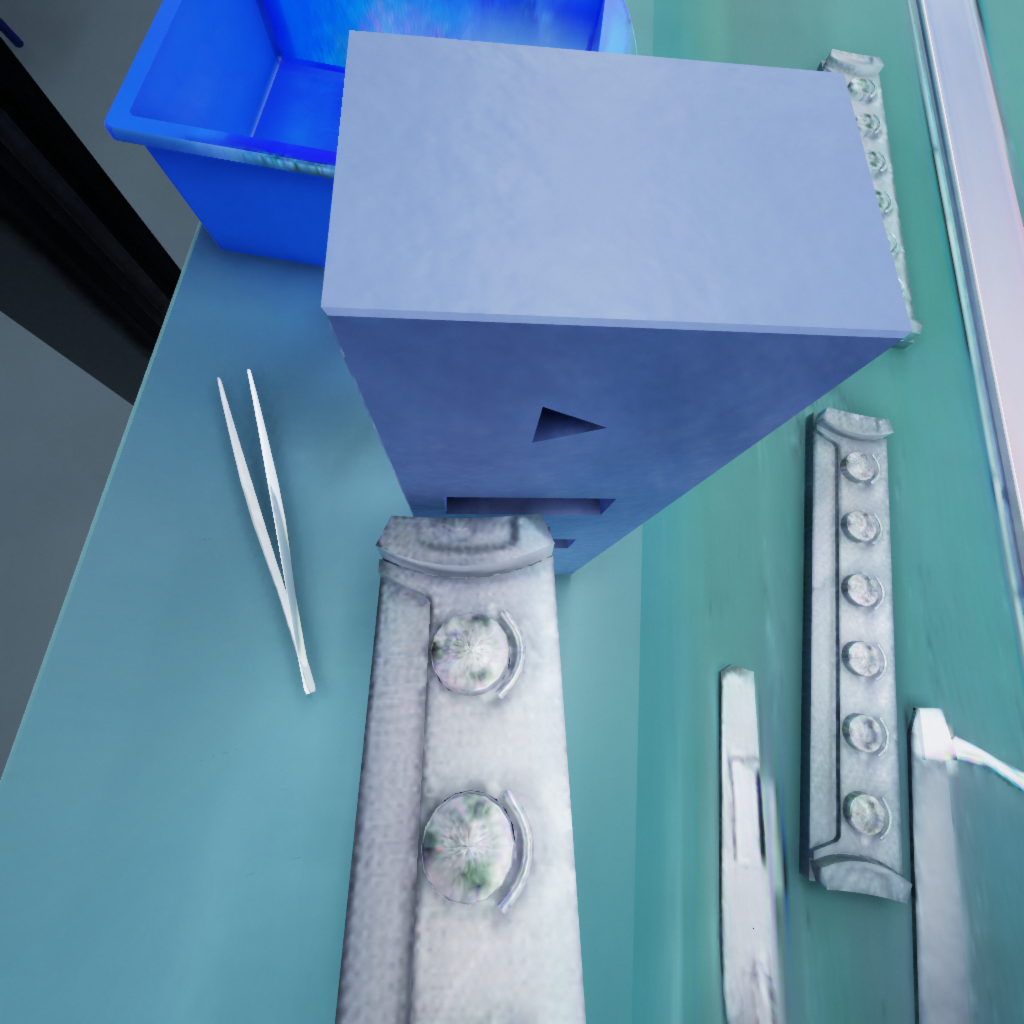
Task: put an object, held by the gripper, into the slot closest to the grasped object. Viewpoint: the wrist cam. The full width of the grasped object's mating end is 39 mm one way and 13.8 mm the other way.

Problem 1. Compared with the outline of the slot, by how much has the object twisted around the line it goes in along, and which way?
Anticlockwise, 3.1°.
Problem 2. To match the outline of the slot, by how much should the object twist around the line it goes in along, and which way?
Clockwise, 3.1°.
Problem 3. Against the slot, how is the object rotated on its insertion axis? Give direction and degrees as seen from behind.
Anticlockwise 3.1°
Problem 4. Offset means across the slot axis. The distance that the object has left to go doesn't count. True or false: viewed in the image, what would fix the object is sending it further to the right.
True
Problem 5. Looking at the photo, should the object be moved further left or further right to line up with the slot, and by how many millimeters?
Further right, 14.4 mm
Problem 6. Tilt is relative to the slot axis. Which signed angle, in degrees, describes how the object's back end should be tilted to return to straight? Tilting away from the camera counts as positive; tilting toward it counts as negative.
+12.1°
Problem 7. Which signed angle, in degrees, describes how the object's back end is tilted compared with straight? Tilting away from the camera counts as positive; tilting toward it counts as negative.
-12.1°
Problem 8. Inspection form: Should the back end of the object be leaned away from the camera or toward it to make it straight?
The back end should be leaned 12.1° away from the camera.
